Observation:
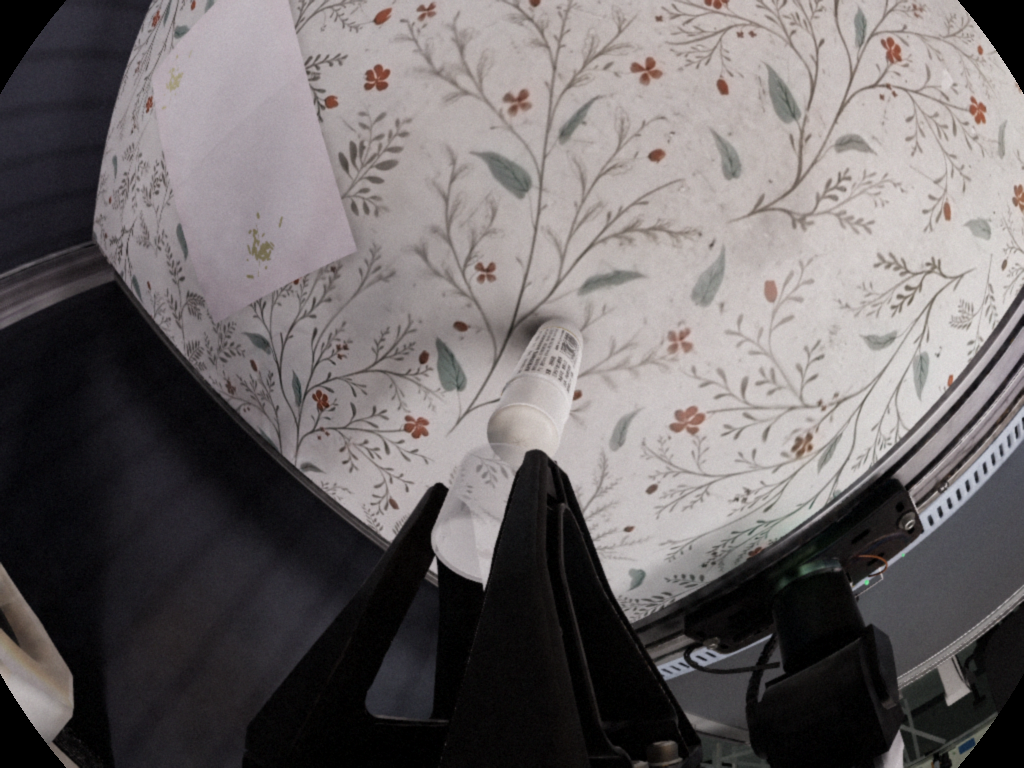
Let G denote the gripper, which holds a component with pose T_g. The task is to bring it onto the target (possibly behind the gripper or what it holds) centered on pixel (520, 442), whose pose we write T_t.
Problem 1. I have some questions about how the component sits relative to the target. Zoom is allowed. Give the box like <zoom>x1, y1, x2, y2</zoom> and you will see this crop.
<zoom>410, 390, 610, 590</zoom>
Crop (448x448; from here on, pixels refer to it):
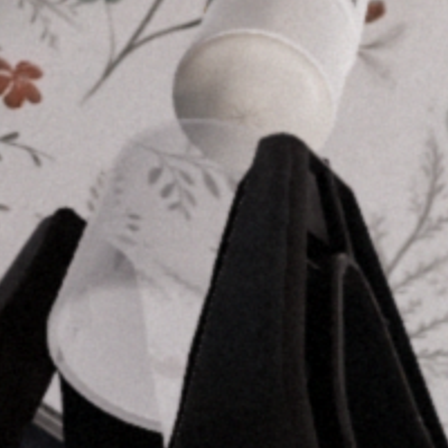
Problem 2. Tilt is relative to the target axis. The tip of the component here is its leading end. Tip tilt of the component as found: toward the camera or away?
As found, the tip is tilted 2° toward the camera.
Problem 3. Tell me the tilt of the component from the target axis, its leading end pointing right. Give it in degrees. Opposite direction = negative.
-4
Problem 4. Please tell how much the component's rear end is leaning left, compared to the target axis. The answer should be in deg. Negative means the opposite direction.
-4
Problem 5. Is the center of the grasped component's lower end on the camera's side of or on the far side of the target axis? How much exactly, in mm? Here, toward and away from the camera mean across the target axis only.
0 mm
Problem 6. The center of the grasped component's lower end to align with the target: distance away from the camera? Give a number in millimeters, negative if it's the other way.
0
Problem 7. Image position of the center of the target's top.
(246,118)
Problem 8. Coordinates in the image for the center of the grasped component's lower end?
(213,204)
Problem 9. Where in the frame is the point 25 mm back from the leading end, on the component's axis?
(164,368)
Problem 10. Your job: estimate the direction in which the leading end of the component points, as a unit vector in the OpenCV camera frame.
[0.18, -0.48, 0.86]
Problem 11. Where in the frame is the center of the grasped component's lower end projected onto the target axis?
(212,205)
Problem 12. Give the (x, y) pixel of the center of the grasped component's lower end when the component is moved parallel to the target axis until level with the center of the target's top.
(248,117)
